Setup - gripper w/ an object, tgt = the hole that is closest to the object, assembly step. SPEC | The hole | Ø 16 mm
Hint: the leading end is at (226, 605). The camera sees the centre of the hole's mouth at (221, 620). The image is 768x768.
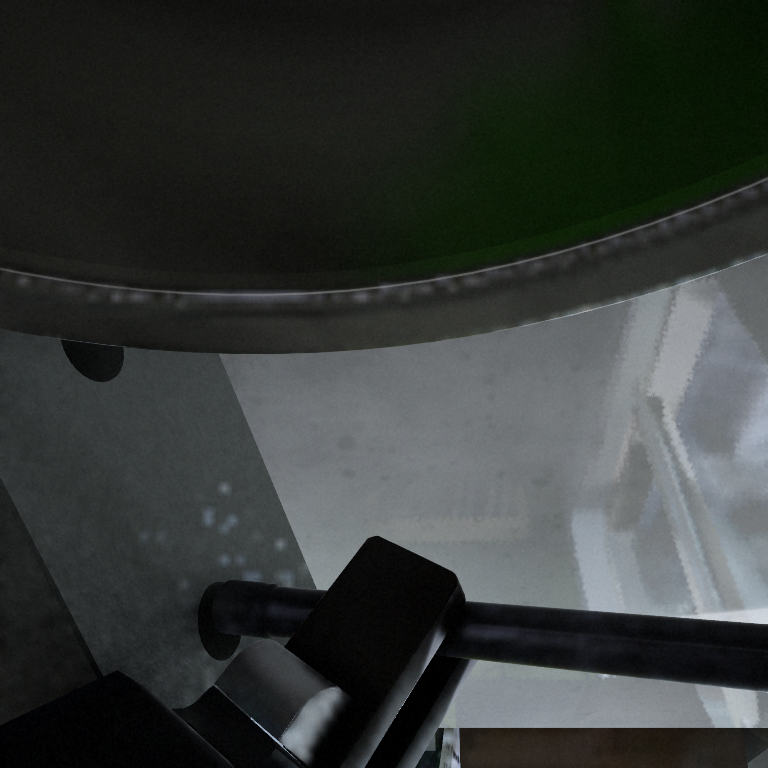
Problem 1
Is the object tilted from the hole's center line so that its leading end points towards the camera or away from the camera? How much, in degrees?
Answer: 1° away
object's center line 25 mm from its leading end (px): (332, 616)
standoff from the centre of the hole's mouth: 2.9 mm
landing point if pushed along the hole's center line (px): (215, 608)
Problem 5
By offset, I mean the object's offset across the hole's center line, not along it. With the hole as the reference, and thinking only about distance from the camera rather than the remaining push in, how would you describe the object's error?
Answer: Closer to the camera than the target
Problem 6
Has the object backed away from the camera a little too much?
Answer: No
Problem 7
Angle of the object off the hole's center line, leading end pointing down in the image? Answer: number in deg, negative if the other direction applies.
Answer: -13
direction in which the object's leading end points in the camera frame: [-0.93, 0.04, 0.37]
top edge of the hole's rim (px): (217, 581)
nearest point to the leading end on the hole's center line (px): (232, 618)
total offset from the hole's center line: 3.1 mm
